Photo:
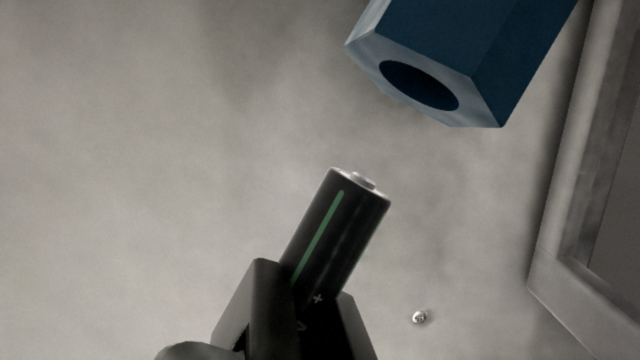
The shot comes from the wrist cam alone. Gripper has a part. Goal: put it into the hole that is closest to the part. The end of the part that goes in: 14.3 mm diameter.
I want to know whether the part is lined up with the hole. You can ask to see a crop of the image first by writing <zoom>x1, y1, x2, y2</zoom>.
<zoom>150, 0, 510, 360</zoom>
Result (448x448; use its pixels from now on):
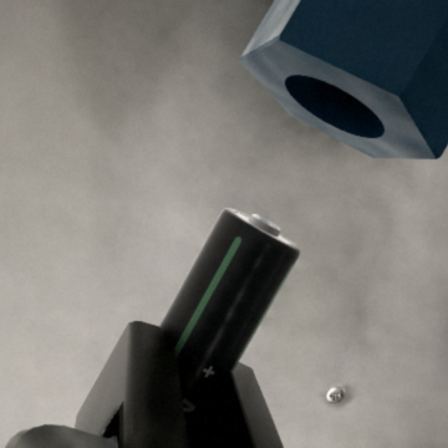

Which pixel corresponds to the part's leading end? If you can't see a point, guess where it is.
[267, 220]

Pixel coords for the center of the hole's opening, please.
[333, 108]

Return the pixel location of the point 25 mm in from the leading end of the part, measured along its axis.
[191, 352]

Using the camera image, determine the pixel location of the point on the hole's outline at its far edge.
[324, 122]

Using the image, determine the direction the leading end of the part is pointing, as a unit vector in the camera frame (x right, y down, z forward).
[0.48, -0.87, -0.14]

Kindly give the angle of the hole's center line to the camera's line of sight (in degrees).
72 degrees

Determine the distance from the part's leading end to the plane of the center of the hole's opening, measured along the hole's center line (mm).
21 mm

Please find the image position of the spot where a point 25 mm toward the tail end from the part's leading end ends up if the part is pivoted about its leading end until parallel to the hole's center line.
[186, 356]

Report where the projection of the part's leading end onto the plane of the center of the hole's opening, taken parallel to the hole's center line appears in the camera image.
[335, 105]

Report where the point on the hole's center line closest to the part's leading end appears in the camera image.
[265, 220]

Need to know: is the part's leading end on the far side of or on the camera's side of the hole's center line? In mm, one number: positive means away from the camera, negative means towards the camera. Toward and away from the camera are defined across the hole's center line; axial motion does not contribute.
-2

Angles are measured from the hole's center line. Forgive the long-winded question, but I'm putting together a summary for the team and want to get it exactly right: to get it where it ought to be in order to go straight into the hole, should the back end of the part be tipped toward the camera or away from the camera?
Toward

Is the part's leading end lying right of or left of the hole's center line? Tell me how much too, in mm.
0 mm
